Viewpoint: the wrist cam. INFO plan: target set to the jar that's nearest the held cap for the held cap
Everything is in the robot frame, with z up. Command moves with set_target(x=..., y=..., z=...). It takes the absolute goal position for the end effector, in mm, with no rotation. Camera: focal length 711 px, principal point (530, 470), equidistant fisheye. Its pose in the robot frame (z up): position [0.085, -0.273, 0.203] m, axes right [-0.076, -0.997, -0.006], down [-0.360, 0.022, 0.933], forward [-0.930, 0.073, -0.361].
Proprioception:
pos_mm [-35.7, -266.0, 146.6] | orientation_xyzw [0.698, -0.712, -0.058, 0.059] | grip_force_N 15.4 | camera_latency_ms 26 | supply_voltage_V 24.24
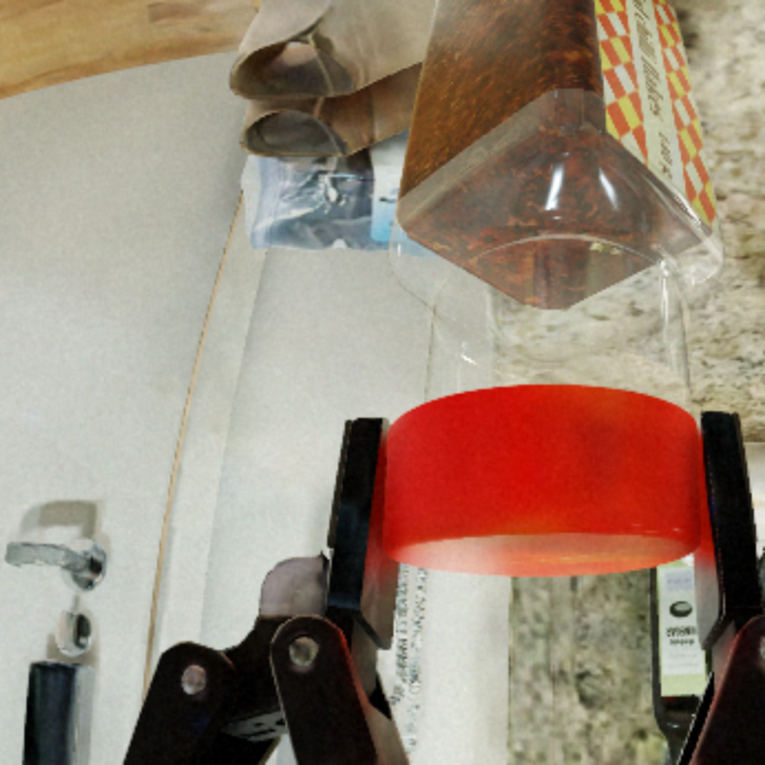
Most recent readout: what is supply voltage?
24.24 V
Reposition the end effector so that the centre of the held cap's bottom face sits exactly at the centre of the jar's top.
set_target(x=-38.1, y=-268.7, z=141.0)
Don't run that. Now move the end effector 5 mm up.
set_target(x=-35.7, y=-266.0, z=151.6)
